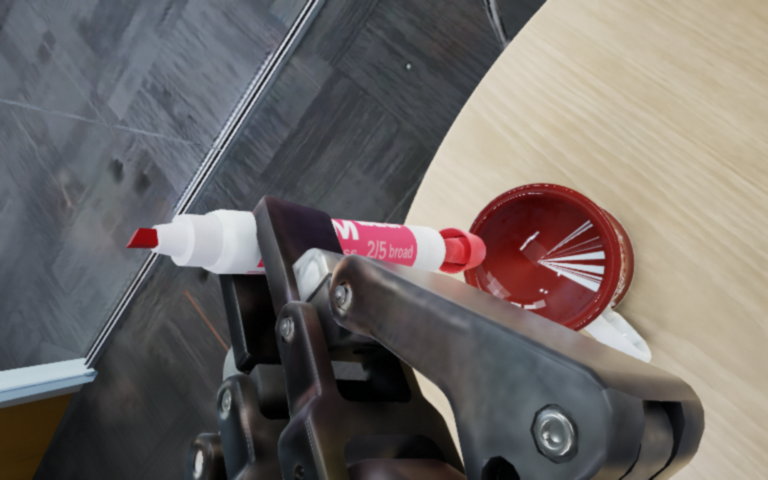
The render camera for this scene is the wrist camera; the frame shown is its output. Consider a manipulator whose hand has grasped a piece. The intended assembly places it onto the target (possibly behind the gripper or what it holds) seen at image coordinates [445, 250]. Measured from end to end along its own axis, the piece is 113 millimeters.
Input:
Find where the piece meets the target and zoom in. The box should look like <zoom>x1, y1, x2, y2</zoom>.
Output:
<zoom>360, 200, 480, 320</zoom>
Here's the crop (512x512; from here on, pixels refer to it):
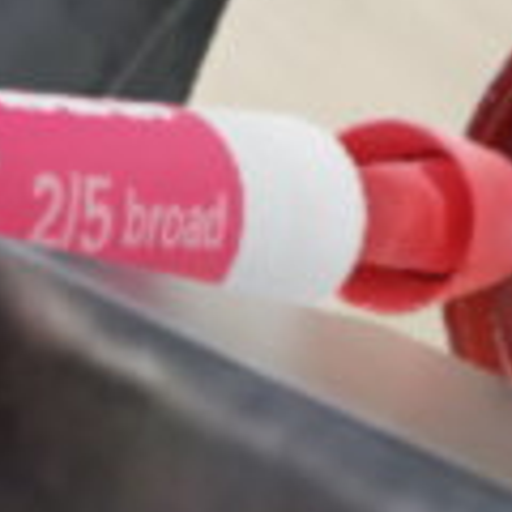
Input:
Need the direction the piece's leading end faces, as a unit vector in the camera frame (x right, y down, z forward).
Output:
[0.66, 0.04, 0.75]
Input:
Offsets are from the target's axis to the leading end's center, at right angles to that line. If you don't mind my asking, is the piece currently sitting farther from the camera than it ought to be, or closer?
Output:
farther
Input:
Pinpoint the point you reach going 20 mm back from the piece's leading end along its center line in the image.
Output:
[141, 210]
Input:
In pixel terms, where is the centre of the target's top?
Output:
[364, 215]
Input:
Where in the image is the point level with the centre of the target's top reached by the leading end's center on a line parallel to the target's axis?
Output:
[330, 218]
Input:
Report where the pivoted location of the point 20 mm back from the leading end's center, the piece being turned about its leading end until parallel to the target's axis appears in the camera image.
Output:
[183, 213]
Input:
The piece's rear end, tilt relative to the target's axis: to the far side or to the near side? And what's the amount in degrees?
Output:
12° to the far side
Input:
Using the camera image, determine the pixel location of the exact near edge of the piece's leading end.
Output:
[368, 219]
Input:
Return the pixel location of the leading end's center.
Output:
[285, 216]
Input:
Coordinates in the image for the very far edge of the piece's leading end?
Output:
[207, 214]
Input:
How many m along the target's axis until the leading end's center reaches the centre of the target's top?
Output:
0.0101 m
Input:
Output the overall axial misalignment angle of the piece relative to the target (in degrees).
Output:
12
